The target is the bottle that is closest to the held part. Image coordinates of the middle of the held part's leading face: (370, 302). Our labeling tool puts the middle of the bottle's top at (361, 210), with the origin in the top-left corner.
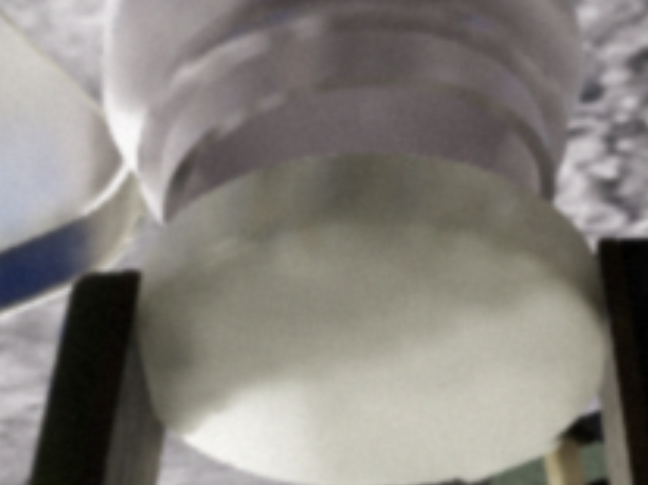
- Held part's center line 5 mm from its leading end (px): (370, 347)
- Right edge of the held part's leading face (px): (602, 291)
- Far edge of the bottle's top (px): (374, 322)
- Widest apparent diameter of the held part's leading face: 466 px
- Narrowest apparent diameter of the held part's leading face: 275 px
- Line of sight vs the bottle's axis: 52°
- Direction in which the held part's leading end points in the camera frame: [-0.02, -0.74, 0.68]
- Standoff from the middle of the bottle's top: 7.4 mm
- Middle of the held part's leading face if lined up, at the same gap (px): (368, 273)
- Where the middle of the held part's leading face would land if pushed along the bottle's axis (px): (363, 239)
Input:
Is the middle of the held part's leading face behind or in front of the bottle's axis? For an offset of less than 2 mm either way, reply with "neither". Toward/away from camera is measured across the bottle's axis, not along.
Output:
Behind
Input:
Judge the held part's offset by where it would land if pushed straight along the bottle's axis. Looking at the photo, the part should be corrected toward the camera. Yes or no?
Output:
Yes
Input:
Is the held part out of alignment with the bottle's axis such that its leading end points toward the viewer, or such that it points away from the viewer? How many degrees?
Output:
1° away
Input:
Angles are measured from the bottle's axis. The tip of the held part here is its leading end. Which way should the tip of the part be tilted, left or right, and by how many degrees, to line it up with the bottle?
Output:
Left, 5 degrees
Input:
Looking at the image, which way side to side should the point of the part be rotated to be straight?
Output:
Left
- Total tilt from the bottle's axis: 5°
